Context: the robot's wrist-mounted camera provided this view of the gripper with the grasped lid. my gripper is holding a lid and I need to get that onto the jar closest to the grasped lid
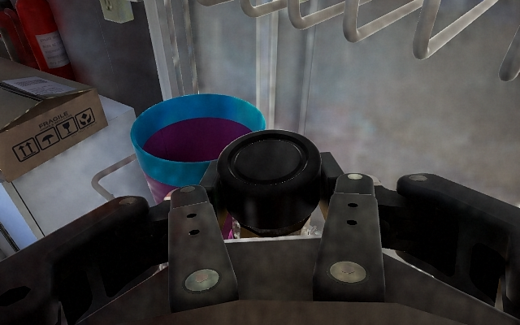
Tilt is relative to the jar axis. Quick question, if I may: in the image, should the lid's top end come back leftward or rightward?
It should come back 7° rightward.

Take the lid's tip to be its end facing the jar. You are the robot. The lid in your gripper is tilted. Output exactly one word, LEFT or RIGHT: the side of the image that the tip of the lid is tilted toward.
RIGHT

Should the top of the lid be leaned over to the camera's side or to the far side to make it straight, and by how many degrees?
To the far side, 2 degrees.

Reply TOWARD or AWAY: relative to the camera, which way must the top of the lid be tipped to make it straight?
AWAY

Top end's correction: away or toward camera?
away

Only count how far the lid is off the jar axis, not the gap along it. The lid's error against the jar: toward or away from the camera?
Toward

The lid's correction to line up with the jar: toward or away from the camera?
Away
